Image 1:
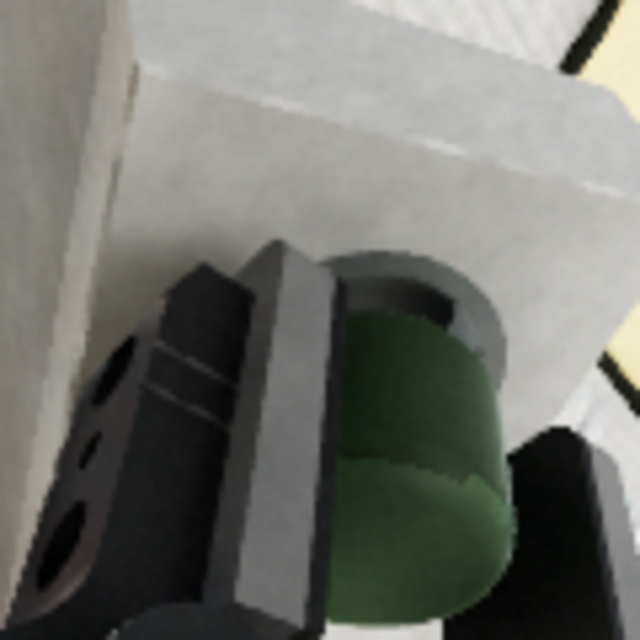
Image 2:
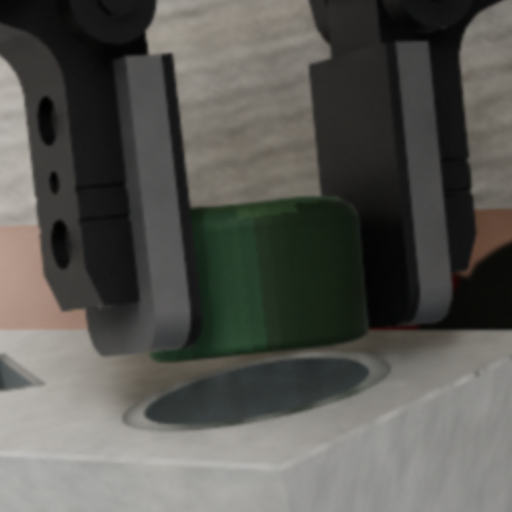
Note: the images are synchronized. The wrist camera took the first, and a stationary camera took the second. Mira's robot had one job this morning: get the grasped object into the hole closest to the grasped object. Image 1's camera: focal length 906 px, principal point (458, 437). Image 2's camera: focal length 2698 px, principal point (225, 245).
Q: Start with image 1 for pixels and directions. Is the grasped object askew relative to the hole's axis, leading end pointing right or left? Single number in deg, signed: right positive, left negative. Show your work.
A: Leading end at (362, 408)
20 mm back along its center line: (359, 565)
If it were straight, that would be at (404, 561)
The difference has a component of 44.2 px left
At about 10.62 px/mm, that's 44.2 / 10.62 = 4.2 mm
Its rear end leans asin(4.2 / 20) = 12° that way, so its leading end points right
=> 12
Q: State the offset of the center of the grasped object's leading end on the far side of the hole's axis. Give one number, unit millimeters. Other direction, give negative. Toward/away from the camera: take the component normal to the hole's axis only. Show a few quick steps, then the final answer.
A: Image 1: leading end at (362, 408), hole at (355, 385)
Image 2: leading end at (261, 352), hole at (257, 389)
Let g be the gap along the axis, d the offset away from image 1's camera, and s the offset to the right in image 1
s ≈ 0.1 mm
In image 1 it looks 2.7 mm out along the axis: 0.73 g + 0.68 d = 2.7
In image 2 it looks 1.5 mm across the axis (right is positive): -0.97 d - 0.26 s = 1.5
Solving: g = 5.2 mm, d = -1.6 mm
=> -1.6
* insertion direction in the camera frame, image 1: [-0.26, -0.75, 0.61]
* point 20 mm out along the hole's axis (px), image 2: (228, 247)
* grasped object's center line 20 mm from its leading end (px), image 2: (246, 204)
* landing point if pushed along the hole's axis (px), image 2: (269, 388)
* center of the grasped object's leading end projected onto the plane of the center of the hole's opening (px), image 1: (353, 375)
